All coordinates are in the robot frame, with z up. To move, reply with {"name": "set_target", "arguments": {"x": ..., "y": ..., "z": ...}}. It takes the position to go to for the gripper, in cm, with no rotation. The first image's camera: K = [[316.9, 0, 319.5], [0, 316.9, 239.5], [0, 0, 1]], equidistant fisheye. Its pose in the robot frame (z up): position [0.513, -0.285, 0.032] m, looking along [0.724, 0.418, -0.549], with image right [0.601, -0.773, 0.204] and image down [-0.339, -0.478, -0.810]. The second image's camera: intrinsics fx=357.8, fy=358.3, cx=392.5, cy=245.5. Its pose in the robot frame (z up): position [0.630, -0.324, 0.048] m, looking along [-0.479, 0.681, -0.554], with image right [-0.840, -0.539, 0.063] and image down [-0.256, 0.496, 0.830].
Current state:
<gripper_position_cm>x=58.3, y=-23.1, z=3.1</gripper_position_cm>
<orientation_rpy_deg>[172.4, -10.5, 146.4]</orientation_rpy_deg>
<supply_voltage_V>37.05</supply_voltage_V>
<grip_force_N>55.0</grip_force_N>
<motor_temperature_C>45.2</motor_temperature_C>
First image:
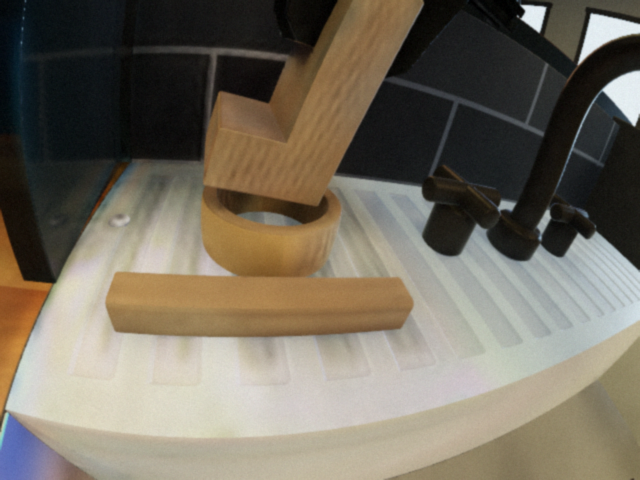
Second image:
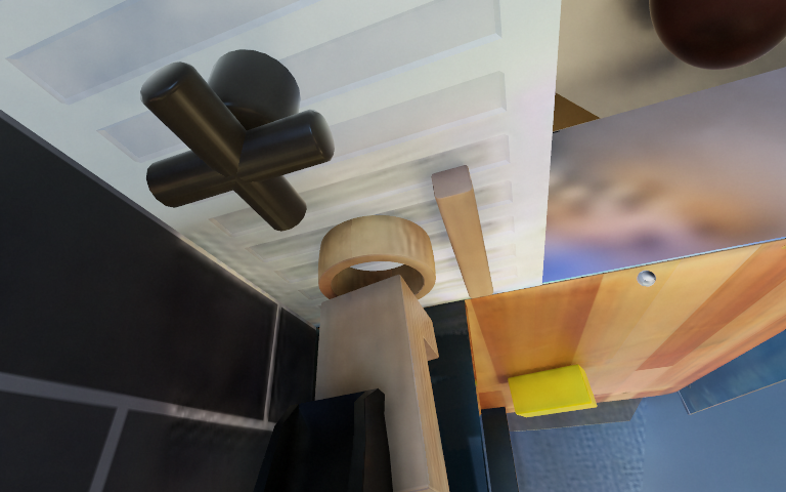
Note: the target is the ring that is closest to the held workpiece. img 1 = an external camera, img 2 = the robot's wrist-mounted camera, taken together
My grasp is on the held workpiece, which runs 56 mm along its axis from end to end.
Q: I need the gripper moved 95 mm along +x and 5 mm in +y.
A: {"name": "set_target", "arguments": {"x": 67.8, "y": -22.6, "z": 3.1}}
